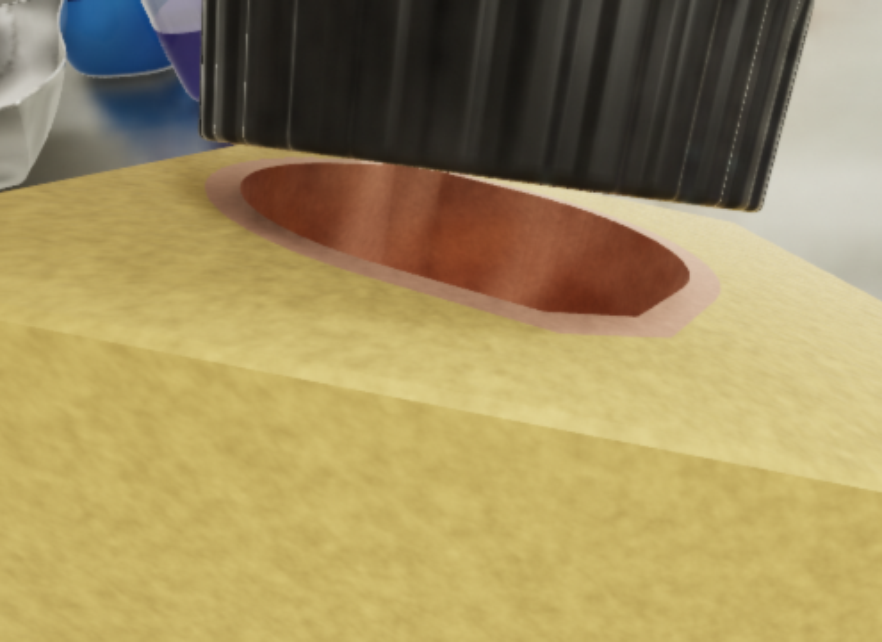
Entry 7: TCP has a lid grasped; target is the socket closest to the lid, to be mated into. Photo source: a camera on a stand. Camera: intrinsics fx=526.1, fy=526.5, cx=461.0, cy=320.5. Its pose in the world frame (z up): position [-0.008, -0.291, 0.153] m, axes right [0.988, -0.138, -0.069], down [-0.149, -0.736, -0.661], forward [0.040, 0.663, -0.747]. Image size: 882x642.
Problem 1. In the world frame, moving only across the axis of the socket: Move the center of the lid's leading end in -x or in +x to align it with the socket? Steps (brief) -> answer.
Move right ≈ 0.0 mm, along [0.94, -0.27, -0.21]
Move away from the camera ≈ 11.8 mm, along [0.16, 0.89, -0.43]
x: 0.0 × 0.94 + 11.8 × 0.16 = 1.9 mm
Answer: +x

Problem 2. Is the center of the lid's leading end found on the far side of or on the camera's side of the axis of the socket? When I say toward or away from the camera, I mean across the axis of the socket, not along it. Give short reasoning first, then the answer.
Leading end at (480, 177), socket at (472, 213)
Gap along the axis ≈ 7.6 mm
Pushed straight in, it lands at (469, 230)
Its miss has a component of 17.4 px towards the camera
Scale that way ≈ 1.47 px/mm
Offset = 17.4 / 1.47 = 11.8 mm
Answer: camera's side

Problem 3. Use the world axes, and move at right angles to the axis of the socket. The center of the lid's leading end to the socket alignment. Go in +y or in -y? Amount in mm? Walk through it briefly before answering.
Move right ≈ 0.0 mm, along [0.94, -0.27, -0.21]
Move away from the camera ≈ 11.8 mm, along [0.16, 0.89, -0.43]
y: 0.0 × -0.27 + 11.8 × 0.89 = 10.5 mm
Answer: +y, 10.5 mm

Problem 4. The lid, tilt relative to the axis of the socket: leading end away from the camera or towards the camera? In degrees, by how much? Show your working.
If it were straight, the lid would be seen about 82° from end-on
It's seen about 90° from end-on
Its back end leans 90 - 82 = 8° away from the camera, so its leading end points towards the camera
Answer: towards, 8°

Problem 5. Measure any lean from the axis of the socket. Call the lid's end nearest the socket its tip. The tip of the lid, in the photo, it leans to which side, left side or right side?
right

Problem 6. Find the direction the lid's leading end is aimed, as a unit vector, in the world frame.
[-0.26, -0.51, -0.82]

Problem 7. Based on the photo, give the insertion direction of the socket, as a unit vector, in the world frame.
[-0.31, -0.37, -0.88]
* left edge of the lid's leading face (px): (230, 143)
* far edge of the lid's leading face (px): (481, 177)
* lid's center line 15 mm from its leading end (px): (496, 58)
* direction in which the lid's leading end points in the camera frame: [-0.13, 0.96, 0.27]
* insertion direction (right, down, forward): [-0.19, 0.90, 0.40]
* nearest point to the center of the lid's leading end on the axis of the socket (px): (482, 166)
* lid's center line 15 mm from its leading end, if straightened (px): (504, 57)
